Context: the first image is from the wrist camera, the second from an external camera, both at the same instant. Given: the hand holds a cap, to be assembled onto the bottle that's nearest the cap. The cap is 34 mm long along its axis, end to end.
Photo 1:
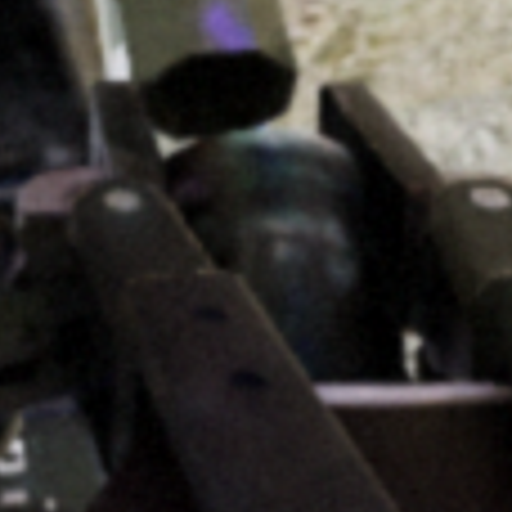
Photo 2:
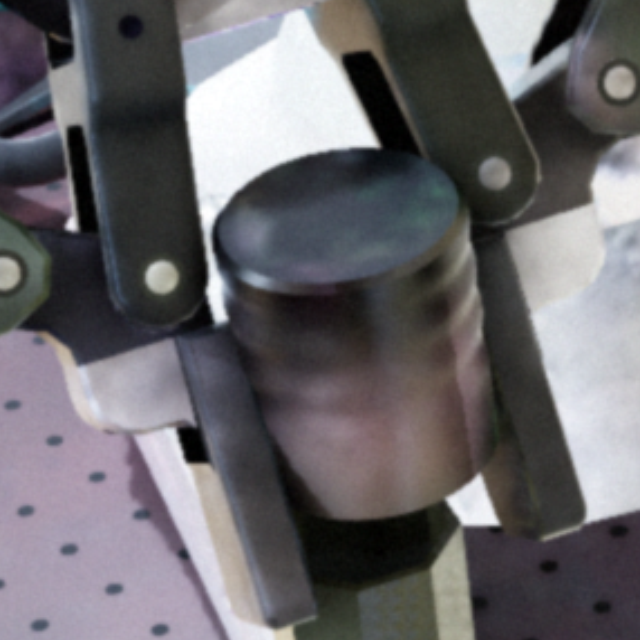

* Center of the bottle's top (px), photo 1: (215, 98)
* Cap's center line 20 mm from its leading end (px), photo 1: (273, 320)
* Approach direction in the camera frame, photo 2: [0.11, 0.79, 0.60]
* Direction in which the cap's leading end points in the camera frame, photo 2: [0.14, 0.78, 0.61]
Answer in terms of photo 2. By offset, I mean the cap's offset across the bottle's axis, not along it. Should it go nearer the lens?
No
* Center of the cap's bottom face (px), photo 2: (375, 443)
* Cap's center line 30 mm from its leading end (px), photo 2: (341, 243)
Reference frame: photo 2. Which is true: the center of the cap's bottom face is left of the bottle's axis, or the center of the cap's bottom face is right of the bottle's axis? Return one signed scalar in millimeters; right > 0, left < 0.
3
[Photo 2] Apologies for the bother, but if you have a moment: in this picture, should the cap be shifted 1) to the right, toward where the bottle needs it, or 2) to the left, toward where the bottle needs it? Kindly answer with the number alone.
2
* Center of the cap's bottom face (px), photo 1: (249, 186)
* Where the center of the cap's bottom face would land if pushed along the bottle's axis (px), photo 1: (231, 106)
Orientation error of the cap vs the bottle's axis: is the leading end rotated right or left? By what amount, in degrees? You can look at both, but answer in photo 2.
Right, 2°
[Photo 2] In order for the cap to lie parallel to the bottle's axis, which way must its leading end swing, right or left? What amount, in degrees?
Left, 2°
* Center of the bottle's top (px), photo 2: (359, 529)
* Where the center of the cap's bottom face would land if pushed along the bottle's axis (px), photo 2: (386, 532)
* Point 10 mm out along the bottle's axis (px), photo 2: (351, 465)
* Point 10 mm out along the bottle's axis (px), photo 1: (227, 155)
